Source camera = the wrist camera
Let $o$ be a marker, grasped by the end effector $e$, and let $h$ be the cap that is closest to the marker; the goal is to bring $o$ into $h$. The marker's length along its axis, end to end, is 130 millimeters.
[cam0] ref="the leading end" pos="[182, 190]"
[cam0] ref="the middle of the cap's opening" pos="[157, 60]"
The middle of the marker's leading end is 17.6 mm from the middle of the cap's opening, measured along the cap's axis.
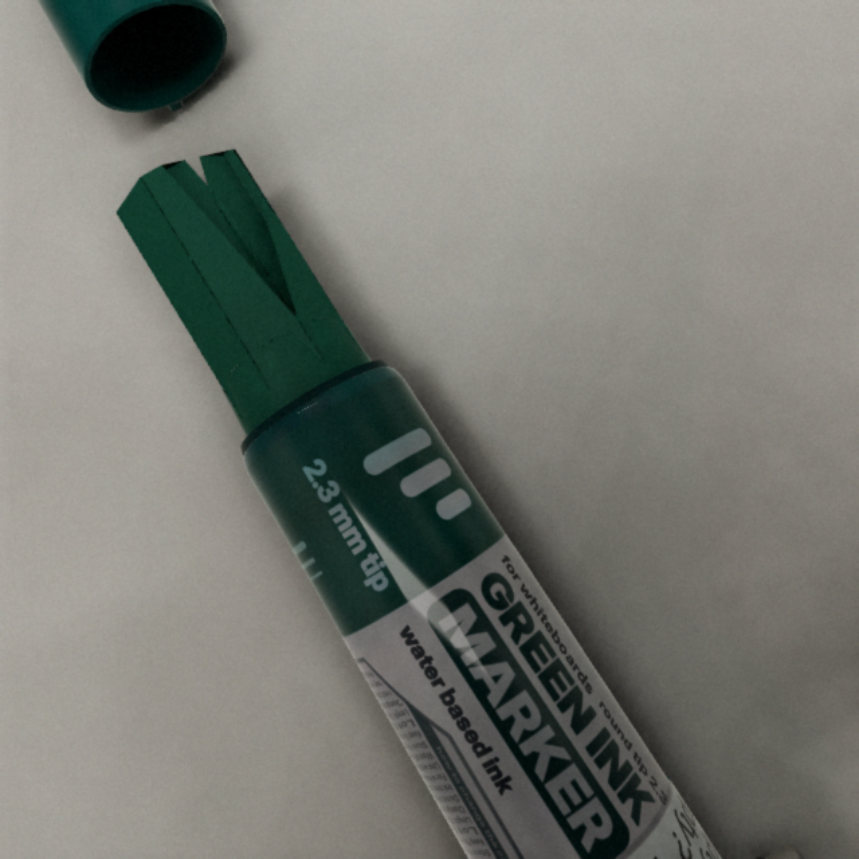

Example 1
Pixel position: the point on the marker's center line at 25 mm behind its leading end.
[297, 378]
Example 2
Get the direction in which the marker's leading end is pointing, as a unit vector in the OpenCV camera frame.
[-0.53, -0.84, 0.08]
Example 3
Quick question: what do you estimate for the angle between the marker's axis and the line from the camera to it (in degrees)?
64
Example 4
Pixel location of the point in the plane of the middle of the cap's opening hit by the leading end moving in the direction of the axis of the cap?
[109, 67]
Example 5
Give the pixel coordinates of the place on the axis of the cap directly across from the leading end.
[229, 179]
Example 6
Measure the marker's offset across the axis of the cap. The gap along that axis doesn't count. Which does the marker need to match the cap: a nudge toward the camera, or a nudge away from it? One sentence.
It needs a nudge away from the camera.
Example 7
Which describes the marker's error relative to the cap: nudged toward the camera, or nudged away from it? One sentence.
It's nudged toward the camera.
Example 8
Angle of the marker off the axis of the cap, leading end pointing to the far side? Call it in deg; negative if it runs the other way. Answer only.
-3
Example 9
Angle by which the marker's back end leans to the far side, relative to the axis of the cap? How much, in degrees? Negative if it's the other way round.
3
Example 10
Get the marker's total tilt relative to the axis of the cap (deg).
4
